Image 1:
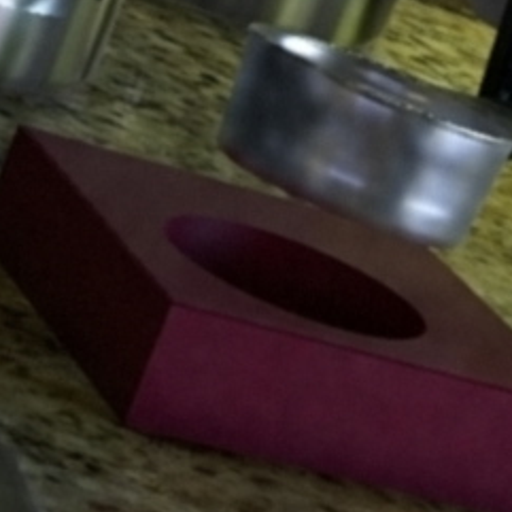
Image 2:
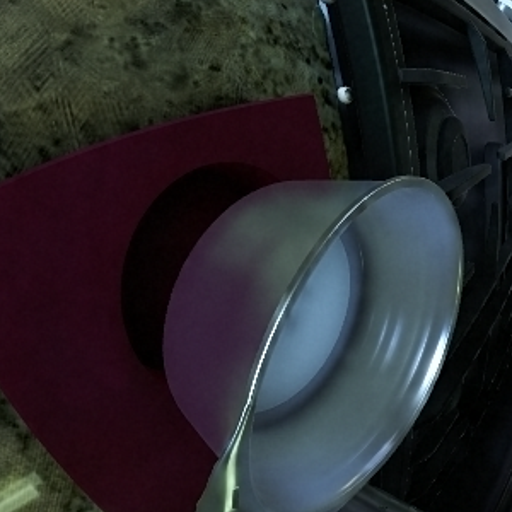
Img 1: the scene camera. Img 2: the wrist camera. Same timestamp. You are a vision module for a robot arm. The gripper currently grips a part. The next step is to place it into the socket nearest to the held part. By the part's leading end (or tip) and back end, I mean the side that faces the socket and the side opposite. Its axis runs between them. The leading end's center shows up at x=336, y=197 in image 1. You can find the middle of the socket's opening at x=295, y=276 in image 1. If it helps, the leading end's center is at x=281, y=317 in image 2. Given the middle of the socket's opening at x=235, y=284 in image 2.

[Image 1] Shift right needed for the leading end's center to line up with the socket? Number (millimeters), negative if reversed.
-2

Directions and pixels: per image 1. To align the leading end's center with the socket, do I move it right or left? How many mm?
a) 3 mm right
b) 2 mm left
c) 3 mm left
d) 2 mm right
b

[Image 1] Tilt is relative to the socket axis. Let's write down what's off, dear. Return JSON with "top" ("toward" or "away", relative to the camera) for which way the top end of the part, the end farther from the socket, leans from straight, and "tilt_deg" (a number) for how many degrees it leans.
{"top": "away", "tilt_deg": 5}

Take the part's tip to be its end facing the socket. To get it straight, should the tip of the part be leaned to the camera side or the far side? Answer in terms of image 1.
Lean it 5° to the far side.

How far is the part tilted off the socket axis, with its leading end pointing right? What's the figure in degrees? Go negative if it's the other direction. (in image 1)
-1

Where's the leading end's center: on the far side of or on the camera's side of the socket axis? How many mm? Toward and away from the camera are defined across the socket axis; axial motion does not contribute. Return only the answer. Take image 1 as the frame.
far side, 4 mm

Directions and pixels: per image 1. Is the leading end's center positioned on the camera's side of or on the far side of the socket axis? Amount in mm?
far side, 4 mm
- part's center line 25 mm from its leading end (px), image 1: x=384, y=84
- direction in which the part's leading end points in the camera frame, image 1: [-0.40, 0.91, 0.15]
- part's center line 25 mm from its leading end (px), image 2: x=387, y=367
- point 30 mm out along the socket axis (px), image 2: x=339, y=314
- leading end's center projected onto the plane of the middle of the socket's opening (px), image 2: x=228, y=299
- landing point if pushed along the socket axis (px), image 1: x=304, y=275

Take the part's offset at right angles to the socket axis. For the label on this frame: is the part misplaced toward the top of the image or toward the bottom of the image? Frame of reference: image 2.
Bottom

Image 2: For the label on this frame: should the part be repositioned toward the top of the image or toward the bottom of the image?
Top
